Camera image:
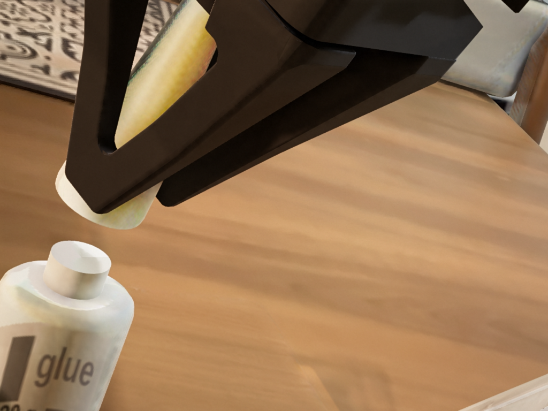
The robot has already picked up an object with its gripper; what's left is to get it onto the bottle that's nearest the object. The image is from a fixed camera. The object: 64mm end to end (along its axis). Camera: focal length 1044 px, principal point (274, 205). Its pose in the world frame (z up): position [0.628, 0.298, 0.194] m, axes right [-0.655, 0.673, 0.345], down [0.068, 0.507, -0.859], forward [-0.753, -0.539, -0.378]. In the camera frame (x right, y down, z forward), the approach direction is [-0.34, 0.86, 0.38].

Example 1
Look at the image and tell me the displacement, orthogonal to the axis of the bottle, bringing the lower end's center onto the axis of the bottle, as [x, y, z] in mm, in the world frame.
[0.4, 0.7, 0.0]
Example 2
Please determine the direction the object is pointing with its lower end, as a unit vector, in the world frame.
[0.07, -0.17, -0.98]
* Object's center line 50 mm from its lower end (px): (191, 33)
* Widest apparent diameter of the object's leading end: 97 px
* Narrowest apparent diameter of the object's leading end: 46 px
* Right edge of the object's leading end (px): (142, 221)
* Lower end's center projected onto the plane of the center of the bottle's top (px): (81, 255)
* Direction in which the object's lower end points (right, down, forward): [-0.49, 0.77, 0.41]
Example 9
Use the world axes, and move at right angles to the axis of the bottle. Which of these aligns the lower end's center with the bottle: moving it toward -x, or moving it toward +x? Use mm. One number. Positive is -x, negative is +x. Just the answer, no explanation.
0
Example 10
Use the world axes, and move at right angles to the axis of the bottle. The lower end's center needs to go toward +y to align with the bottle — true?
Yes
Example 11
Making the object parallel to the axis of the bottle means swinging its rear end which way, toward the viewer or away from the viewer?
Away
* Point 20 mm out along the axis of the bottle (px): (103, 189)
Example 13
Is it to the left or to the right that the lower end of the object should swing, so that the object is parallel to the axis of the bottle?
Right
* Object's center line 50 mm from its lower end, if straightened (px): (160, 14)
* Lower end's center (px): (99, 200)
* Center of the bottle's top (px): (81, 256)
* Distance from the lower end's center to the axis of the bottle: 1 mm
